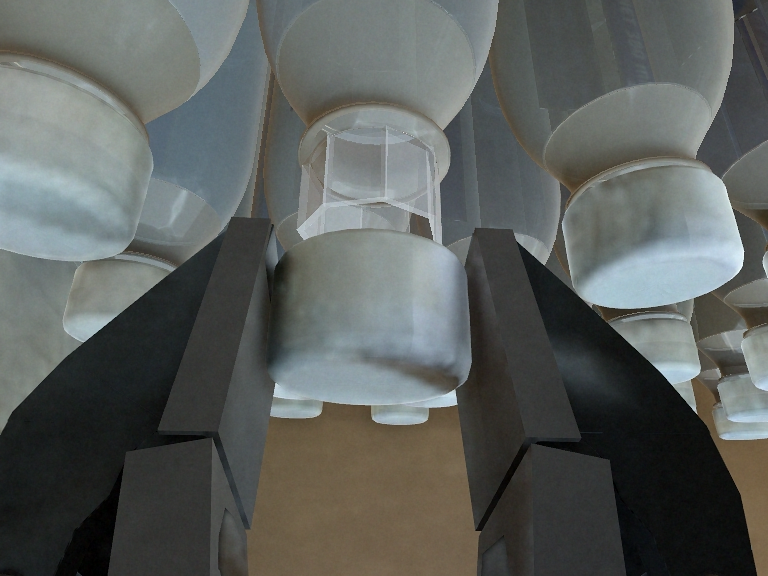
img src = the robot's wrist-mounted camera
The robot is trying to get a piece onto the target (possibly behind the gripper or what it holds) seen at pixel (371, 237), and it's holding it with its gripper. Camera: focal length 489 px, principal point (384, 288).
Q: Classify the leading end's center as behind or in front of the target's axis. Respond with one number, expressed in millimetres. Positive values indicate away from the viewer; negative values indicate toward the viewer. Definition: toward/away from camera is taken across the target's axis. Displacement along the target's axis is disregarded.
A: -2.8
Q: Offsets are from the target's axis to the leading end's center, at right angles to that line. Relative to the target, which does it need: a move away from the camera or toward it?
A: away
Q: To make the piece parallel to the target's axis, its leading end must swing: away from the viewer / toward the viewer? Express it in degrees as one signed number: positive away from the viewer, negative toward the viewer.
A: -3.0
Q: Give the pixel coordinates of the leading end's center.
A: (370, 279)
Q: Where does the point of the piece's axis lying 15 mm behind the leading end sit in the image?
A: (368, 364)
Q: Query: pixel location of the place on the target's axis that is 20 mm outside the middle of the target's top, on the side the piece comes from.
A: (368, 342)
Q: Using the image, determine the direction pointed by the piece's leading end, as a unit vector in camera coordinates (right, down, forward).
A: [0.01, -0.90, 0.44]
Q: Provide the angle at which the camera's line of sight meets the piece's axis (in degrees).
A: 62.6 deg
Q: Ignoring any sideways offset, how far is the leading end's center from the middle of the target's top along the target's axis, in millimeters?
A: 9.7 mm
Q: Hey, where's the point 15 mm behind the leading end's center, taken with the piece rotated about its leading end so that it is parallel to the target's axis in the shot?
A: (368, 365)
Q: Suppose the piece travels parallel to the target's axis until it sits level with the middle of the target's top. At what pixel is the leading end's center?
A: (371, 230)
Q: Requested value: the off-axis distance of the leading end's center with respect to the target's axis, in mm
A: 2.8 mm
